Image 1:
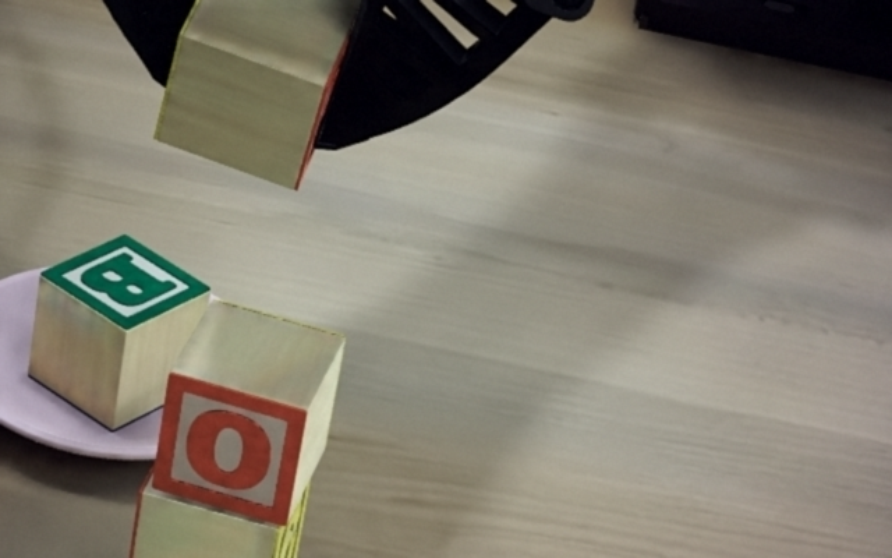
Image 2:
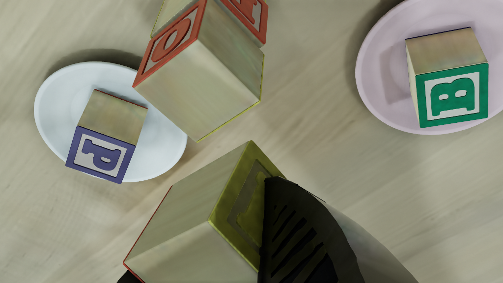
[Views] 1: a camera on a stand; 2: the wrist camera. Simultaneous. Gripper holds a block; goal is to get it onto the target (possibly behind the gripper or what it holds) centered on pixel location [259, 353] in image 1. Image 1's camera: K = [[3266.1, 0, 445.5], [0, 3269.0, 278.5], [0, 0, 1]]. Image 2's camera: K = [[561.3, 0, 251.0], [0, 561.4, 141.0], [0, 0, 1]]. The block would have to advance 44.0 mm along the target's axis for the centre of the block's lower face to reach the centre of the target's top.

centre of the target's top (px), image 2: (196, 94)

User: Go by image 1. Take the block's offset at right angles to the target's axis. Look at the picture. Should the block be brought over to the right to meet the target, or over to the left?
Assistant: right

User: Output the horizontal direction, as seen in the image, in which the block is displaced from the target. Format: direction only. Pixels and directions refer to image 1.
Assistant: left

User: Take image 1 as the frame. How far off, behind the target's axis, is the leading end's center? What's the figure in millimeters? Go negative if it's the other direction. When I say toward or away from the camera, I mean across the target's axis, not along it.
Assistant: +16.0

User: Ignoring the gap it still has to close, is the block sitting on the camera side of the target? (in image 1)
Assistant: No

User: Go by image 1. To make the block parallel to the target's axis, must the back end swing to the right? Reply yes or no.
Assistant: no
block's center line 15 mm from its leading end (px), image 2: (227, 242)
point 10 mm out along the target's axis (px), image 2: (191, 113)
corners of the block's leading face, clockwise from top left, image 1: (196, 49), (336, 100), (297, 192), (152, 140)
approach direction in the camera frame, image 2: [0.06, -0.65, 0.76]
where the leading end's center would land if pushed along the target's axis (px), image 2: (255, 101)

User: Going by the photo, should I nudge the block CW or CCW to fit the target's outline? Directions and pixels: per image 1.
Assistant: Nudge it 2° CW.
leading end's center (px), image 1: (246, 120)
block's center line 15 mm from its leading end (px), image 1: (261, 66)
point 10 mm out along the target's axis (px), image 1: (265, 312)
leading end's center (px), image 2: (245, 202)

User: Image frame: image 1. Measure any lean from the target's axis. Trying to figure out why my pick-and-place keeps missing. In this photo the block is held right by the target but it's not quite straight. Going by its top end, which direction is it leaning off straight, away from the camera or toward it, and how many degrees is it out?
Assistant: Toward the camera, 13°

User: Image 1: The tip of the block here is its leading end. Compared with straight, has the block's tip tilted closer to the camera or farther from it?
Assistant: Farther from the camera.
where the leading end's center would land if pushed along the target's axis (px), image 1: (217, 302)

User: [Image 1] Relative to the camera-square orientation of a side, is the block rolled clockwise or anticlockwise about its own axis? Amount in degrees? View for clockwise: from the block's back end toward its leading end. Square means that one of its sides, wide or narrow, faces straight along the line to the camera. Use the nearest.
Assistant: clockwise, 6 deg

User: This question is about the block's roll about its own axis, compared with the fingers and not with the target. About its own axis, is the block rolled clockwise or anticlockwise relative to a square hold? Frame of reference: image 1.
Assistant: anticlockwise
